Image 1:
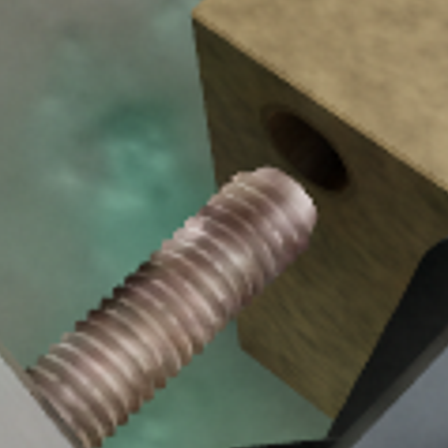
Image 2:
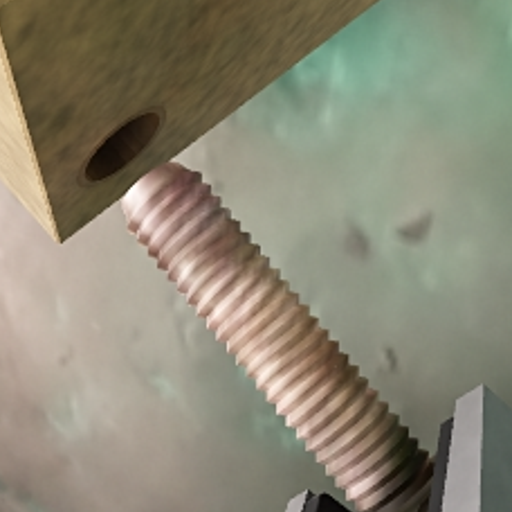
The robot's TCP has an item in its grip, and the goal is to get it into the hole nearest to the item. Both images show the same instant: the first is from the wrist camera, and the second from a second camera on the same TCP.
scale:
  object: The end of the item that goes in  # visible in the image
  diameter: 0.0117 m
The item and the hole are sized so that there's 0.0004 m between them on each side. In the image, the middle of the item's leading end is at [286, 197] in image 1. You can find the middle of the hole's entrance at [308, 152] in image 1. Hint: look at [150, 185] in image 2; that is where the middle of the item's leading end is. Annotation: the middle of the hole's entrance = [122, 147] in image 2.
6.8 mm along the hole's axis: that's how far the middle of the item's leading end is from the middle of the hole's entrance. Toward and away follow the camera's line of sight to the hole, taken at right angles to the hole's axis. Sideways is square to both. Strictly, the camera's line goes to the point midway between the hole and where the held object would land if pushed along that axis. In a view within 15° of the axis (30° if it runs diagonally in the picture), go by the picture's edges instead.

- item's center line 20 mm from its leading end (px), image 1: [166, 312]
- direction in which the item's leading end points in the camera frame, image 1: [0.70, -0.57, 0.43]
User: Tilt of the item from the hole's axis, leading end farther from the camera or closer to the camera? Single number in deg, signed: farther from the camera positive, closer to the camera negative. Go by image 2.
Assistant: +2
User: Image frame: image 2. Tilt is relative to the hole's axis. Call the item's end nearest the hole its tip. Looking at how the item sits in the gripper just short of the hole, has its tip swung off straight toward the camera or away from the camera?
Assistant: Its tip has swung 2° away from the camera.
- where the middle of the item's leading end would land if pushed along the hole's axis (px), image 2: [114, 144]
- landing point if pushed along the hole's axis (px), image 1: [326, 158]
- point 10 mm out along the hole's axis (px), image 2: [174, 206]
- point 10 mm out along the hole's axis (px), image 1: [249, 207]
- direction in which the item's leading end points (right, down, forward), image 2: [-0.63, -0.77, 0.01]
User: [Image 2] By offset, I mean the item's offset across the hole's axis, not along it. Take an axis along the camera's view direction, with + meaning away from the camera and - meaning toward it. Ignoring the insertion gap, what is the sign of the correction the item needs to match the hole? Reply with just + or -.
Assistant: +
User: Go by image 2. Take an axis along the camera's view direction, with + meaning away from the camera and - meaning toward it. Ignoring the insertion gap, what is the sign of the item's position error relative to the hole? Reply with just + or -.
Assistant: -
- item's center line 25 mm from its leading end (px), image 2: [276, 339]
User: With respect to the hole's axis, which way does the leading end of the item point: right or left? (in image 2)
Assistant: right
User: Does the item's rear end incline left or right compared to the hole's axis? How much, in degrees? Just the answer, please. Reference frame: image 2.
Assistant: 2° left
